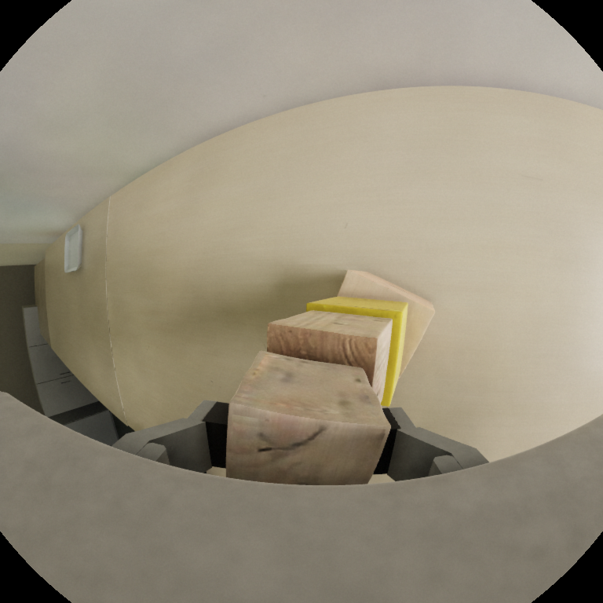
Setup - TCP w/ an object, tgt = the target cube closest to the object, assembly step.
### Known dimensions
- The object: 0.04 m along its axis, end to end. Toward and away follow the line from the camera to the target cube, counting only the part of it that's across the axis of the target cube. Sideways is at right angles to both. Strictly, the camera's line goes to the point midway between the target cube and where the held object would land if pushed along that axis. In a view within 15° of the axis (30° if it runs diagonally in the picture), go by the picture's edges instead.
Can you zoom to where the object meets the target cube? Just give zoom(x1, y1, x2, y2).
zoom(140, 190, 460, 510)
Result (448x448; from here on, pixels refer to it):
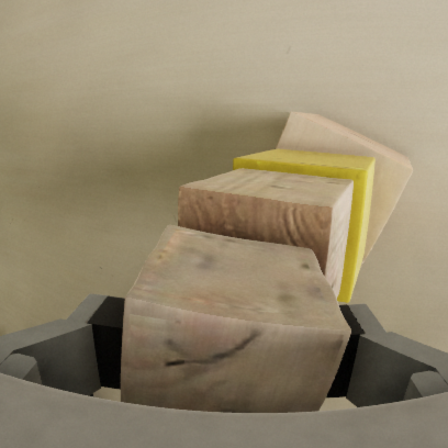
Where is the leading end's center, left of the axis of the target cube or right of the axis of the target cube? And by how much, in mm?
2.5 mm right
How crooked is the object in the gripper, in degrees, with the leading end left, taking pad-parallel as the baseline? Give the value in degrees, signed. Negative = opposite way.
0
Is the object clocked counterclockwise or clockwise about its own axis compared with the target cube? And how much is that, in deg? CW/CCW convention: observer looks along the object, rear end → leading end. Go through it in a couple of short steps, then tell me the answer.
Across its leading end, its midline runs from (159, 287) to (295, 309)
Matched to the target cube, that would run from (159, 295) to (297, 301)
So it's rolled about 8° clockwise
Answer: 8° clockwise
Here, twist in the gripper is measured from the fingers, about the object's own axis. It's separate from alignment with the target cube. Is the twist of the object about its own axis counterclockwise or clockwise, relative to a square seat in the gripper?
clockwise
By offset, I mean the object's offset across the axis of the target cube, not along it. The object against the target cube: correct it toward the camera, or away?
toward the camera
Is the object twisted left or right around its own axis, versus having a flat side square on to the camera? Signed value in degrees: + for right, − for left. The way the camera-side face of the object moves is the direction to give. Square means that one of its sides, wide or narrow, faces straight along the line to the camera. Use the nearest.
7
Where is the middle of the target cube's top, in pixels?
(244, 273)
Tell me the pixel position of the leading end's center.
(228, 300)
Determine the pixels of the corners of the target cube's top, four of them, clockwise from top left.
(177, 184), (334, 206), (312, 357), (177, 319)
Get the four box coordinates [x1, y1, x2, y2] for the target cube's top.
[177, 184, 334, 357]
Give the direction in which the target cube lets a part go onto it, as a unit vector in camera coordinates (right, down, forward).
[0.44, -0.08, 0.89]
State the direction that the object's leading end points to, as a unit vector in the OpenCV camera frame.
[0.03, -0.13, 0.99]
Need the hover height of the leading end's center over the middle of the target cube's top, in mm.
11.8
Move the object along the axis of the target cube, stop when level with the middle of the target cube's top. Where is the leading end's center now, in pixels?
(244, 284)
